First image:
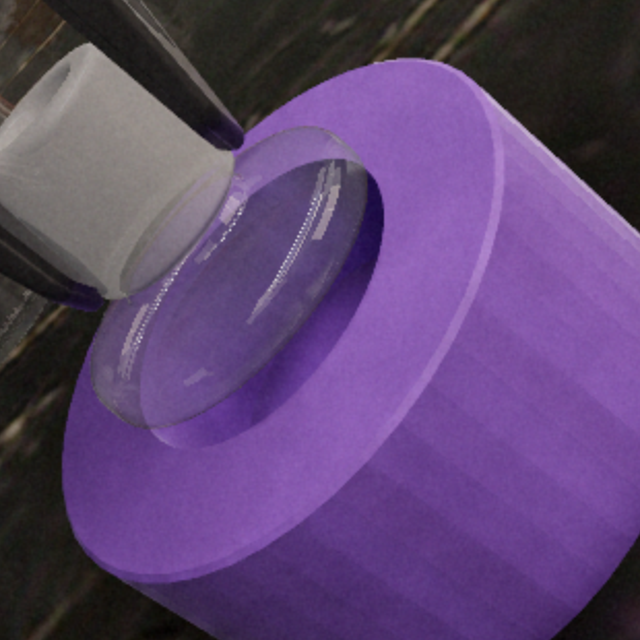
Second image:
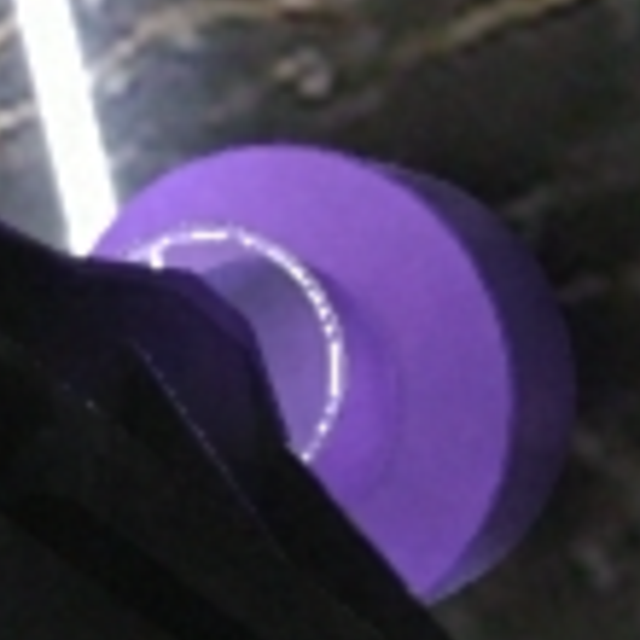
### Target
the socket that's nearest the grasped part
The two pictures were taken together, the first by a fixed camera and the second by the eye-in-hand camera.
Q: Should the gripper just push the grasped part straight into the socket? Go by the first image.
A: Not yet. Tilt the grasped part's rear end 4 degrees toward the bottom of the picture and 7 degrees toward the viewer, pivoting on its leading end. Shift the grasped part 7 mm away from the viewer. Then push it straight in.
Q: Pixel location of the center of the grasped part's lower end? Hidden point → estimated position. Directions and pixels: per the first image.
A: [243, 289]
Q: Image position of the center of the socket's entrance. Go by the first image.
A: [254, 297]
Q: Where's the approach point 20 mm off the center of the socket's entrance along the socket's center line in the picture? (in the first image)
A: [124, 199]
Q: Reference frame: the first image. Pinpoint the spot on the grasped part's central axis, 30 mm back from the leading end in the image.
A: [36, 110]
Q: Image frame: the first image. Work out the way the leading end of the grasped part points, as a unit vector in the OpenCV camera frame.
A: [0.73, 0.63, 0.25]
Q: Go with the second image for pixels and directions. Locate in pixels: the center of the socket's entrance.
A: [259, 399]
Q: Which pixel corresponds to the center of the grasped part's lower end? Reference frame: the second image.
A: [214, 363]
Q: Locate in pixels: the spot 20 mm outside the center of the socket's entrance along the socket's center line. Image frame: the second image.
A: [193, 407]
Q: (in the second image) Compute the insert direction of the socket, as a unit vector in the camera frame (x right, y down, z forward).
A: [0.54, -0.06, 0.84]
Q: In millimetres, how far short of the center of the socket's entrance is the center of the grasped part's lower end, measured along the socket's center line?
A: 5 mm
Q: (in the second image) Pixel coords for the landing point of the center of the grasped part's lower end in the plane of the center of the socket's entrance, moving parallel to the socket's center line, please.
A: [231, 362]
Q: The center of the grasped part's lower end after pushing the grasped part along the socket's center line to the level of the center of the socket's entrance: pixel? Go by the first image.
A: [277, 315]
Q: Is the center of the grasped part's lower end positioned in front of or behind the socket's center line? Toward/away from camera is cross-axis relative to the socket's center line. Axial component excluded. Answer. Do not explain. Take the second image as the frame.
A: behind
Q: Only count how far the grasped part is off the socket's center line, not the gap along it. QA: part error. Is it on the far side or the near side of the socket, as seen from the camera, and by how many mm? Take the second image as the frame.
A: Far side, 4 mm
